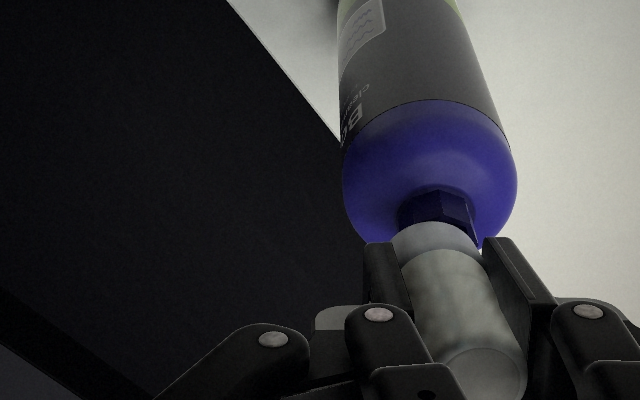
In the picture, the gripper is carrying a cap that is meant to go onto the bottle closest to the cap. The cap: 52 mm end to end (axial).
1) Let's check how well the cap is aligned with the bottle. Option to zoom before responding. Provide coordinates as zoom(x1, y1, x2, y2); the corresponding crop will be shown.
zoom(260, 50, 610, 400)
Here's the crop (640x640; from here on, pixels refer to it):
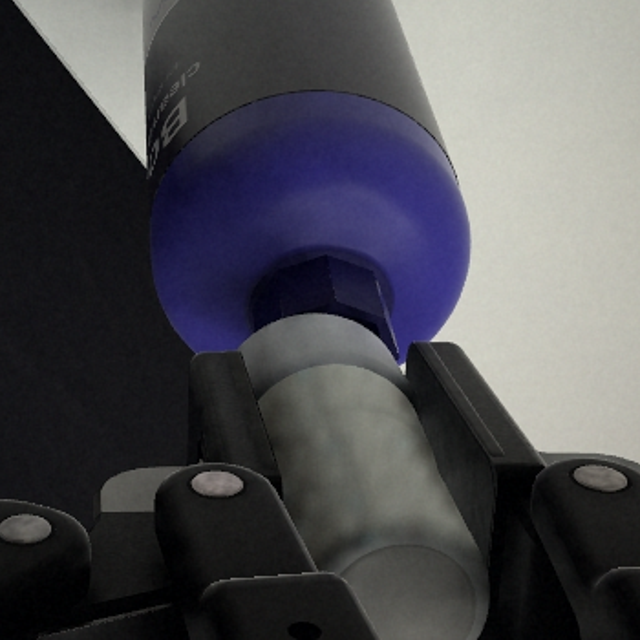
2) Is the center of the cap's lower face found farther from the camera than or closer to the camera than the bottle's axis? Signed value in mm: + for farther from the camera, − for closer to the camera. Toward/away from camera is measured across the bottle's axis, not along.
-2.3
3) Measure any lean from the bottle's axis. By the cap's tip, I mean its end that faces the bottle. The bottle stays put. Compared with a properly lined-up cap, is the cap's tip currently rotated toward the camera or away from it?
The tip is rotated 18° away from the camera.
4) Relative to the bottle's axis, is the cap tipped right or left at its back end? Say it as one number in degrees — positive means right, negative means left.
6
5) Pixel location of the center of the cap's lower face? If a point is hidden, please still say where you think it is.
(308, 399)
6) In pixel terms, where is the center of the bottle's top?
(328, 356)
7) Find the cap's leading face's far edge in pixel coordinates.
(326, 480)
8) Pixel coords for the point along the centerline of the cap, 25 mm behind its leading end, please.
(345, 486)
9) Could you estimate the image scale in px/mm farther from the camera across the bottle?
5.4
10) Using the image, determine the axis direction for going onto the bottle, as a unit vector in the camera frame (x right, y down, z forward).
[0.01, -0.60, 0.80]
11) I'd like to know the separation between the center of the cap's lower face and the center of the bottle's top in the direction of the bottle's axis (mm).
10.5
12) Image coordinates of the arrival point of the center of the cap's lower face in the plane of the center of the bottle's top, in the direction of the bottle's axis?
(300, 348)
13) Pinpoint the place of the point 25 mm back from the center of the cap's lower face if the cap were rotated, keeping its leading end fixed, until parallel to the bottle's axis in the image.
(331, 541)
